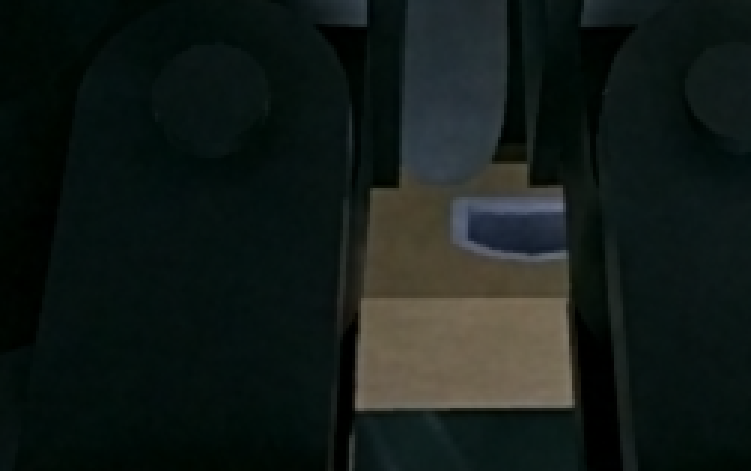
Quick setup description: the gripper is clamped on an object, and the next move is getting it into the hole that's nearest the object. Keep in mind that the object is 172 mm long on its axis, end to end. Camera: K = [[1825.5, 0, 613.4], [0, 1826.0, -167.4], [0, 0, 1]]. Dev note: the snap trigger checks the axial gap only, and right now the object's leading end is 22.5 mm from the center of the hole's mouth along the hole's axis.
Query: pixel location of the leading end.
[444, 177]

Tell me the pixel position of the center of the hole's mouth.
[531, 229]

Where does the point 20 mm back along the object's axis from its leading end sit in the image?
[449, 91]

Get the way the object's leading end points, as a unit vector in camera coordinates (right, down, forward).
[-0.10, 0.57, 0.82]

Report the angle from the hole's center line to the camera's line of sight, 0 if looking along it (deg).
22

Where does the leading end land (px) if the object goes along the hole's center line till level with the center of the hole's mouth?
[437, 257]

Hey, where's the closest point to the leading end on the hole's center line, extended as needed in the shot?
[548, 148]

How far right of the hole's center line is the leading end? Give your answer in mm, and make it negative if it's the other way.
-10.3

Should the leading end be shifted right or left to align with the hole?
right

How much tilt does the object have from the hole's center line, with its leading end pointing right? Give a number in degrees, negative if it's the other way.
1

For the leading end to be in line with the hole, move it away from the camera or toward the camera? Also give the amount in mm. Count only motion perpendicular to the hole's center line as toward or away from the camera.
4.9 mm away

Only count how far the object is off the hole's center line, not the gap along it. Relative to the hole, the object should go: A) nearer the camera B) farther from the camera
B

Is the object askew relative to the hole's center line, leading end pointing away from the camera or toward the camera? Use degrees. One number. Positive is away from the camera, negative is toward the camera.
0

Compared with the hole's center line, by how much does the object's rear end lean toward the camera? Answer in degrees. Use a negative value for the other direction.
0
